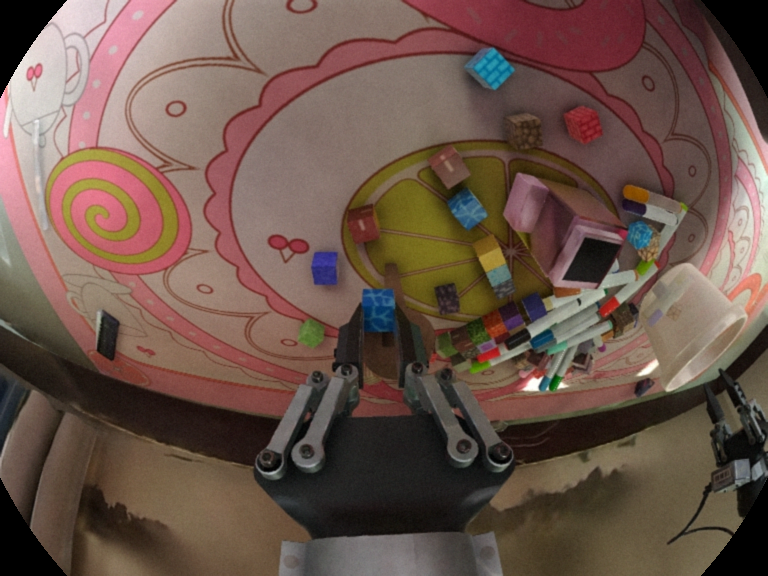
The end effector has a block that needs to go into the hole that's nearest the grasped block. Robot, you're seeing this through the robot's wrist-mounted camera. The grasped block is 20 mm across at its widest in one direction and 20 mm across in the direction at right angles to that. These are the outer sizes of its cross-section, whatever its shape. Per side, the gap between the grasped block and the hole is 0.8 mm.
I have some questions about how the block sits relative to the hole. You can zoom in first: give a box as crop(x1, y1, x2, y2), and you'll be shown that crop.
crop(310, 250, 450, 390)
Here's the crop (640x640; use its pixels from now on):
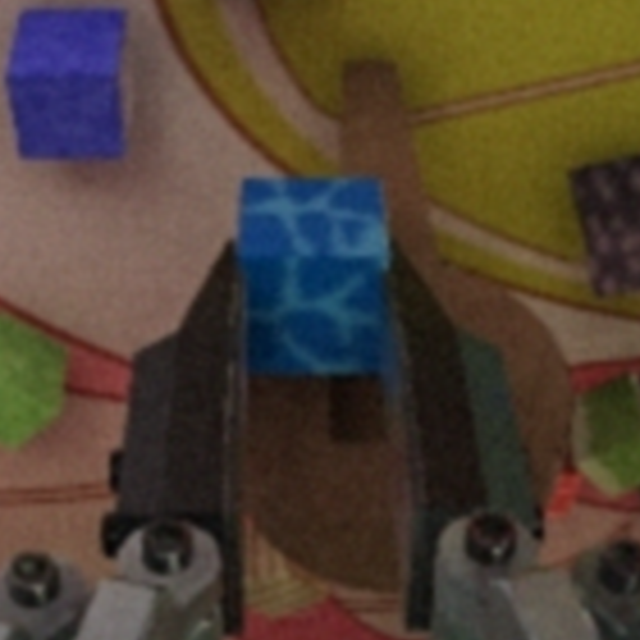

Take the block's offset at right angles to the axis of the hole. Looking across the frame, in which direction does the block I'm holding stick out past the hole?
To the left.

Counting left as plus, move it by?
-13.5 mm

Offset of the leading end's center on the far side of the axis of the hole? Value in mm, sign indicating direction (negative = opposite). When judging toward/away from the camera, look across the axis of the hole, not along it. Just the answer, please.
+1.0

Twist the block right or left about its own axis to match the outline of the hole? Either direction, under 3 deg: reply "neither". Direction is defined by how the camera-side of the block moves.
neither

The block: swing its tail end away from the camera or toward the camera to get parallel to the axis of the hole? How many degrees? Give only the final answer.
Toward, 11 deg

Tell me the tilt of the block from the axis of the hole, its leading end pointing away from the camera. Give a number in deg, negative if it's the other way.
-11

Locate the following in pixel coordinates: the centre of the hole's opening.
(400, 383)

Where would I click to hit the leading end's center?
(311, 330)

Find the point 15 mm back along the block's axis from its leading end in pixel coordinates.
(312, 244)

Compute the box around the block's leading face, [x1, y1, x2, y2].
[239, 289, 384, 375]

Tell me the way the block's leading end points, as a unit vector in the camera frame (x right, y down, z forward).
[-0.02, 0.85, 0.53]

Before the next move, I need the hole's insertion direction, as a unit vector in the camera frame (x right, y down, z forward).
[-0.03, 0.73, 0.68]

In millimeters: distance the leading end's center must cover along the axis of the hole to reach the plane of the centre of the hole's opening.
9.6 mm

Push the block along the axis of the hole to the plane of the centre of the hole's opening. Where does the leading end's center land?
(310, 372)
